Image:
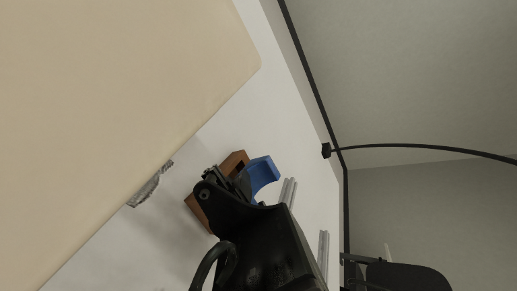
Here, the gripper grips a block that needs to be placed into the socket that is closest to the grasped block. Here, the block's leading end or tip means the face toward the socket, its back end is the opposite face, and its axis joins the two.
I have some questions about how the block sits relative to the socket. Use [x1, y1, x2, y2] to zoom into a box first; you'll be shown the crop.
[190, 130, 290, 230]
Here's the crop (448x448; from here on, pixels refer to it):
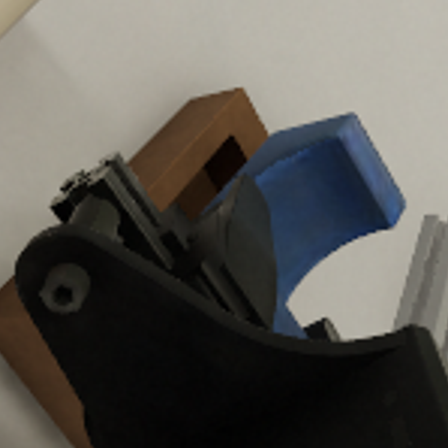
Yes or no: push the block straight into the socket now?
No. Swing the block's back end 6 deg away from the camera, pivoting on its leading end. Move the block 2.4 mm towards the camera. Then push it straight in.
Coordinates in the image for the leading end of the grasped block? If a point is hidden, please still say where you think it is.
(240, 248)
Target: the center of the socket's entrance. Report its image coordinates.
(200, 251)
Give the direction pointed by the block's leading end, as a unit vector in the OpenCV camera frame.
[-0.73, 0.23, 0.64]
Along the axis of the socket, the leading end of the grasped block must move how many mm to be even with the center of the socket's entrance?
11.7 mm
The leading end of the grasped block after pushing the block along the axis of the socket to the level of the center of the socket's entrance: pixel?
(206, 250)
